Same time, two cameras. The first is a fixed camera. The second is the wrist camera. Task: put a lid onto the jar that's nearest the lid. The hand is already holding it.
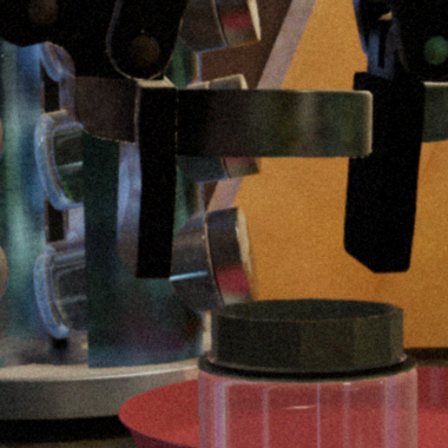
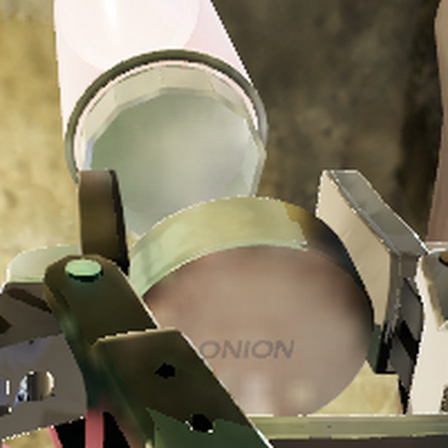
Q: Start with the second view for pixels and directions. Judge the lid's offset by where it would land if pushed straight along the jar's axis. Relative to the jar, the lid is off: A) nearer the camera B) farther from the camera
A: B
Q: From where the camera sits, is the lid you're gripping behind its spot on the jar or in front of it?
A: Behind
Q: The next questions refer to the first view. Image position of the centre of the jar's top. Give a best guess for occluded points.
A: [306, 309]
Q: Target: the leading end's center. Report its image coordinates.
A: [261, 155]
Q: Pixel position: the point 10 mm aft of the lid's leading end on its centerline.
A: [261, 104]
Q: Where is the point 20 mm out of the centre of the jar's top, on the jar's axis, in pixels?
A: [304, 207]
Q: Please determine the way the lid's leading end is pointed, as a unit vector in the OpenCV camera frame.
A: [0.00, 0.99, 0.10]
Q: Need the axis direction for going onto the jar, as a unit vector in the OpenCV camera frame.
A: [0.02, 0.99, 0.10]
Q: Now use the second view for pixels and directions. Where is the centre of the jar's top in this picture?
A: [173, 169]
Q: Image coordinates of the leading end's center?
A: [231, 297]
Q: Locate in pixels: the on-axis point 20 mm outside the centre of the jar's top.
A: [190, 227]
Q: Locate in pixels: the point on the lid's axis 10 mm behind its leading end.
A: [242, 336]
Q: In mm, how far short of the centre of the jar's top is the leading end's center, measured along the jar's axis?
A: 30 mm
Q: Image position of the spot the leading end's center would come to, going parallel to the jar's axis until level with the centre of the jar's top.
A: [201, 202]
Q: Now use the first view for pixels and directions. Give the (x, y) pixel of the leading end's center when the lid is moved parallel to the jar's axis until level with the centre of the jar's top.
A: [263, 306]
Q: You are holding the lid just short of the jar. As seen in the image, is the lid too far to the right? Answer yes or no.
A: No
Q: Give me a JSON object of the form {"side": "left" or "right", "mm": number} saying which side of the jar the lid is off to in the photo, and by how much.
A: {"side": "left", "mm": 8}
